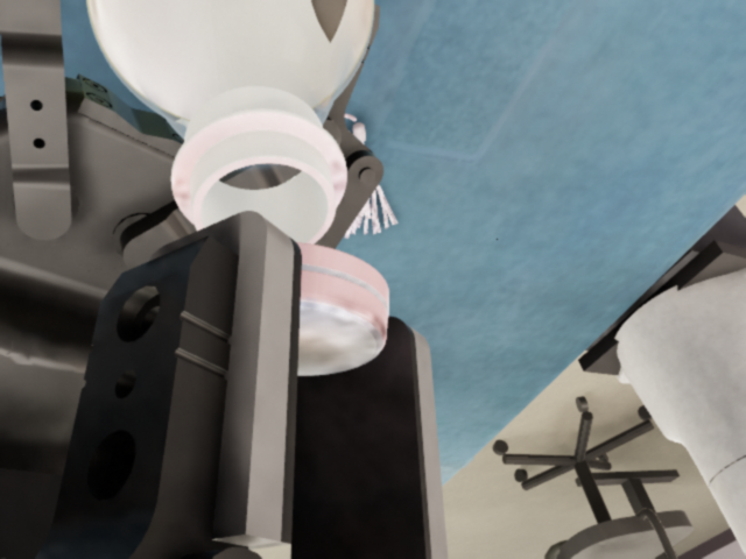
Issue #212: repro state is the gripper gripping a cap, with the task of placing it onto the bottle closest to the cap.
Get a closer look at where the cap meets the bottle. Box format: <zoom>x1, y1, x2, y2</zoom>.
<zoom>90, 20, 510, 440</zoom>
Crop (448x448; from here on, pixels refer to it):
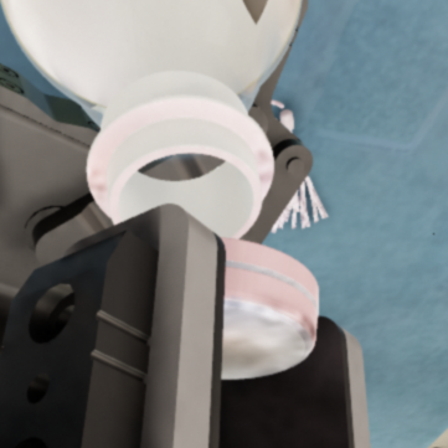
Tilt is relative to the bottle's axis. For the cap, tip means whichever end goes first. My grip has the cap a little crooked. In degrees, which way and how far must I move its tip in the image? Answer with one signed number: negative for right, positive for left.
12°
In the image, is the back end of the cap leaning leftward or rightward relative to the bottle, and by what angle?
Leftward, 12°
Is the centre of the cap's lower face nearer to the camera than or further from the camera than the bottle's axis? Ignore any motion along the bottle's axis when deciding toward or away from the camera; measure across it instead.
nearer
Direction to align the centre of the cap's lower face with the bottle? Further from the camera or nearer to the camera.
further
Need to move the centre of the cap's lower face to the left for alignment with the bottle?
yes
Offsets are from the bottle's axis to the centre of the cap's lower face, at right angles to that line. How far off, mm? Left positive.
-2.5 mm
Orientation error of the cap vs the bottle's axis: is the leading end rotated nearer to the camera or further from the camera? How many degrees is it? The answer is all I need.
11 deg nearer
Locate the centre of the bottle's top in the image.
(187, 206)
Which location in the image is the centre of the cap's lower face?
(217, 289)
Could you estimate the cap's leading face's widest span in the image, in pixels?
204
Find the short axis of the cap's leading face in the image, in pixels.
95
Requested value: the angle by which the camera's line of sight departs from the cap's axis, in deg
62
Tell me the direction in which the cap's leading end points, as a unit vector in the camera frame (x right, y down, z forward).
[0.02, -0.87, 0.49]
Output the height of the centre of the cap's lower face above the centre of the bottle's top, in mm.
21.3
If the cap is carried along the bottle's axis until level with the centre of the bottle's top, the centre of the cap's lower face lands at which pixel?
(200, 187)
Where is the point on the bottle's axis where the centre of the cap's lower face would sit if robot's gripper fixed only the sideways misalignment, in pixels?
(202, 309)
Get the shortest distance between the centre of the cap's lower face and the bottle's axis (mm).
4.6
